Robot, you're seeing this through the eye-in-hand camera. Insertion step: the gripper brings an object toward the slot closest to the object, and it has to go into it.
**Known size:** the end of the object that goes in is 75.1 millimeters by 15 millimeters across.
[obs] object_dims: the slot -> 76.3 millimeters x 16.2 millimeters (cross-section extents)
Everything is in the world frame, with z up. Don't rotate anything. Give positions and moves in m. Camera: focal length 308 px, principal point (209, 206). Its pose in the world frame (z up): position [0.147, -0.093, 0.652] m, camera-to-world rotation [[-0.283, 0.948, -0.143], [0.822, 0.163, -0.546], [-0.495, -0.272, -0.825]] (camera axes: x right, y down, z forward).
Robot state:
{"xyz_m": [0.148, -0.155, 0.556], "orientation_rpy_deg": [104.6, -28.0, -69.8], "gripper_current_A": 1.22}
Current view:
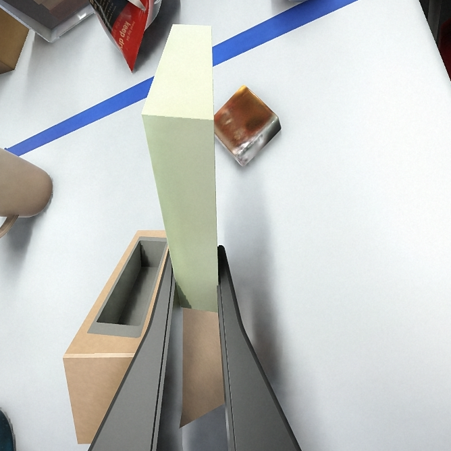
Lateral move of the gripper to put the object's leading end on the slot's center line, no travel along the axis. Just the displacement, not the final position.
[0.009, -0.023, 0.015]
